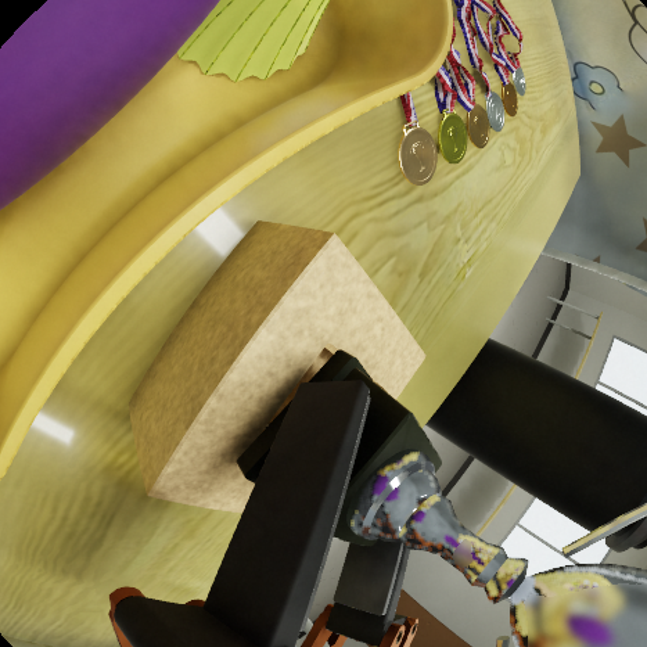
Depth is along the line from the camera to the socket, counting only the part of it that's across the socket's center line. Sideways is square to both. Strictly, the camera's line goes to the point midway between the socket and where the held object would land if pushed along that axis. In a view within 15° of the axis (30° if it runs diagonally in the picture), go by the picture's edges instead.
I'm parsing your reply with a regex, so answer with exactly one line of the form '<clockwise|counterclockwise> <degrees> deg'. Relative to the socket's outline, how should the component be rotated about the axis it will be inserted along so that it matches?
counterclockwise 10 deg
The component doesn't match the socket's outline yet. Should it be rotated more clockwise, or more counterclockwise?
It should be rotated more counterclockwise.
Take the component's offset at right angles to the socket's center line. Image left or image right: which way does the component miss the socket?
Image left
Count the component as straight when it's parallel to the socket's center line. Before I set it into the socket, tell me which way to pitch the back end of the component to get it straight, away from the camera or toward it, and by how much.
Away from the camera by 5°
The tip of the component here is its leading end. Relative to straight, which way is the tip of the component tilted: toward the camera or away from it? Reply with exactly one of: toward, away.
away
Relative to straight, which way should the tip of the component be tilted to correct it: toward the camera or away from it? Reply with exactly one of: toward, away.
toward
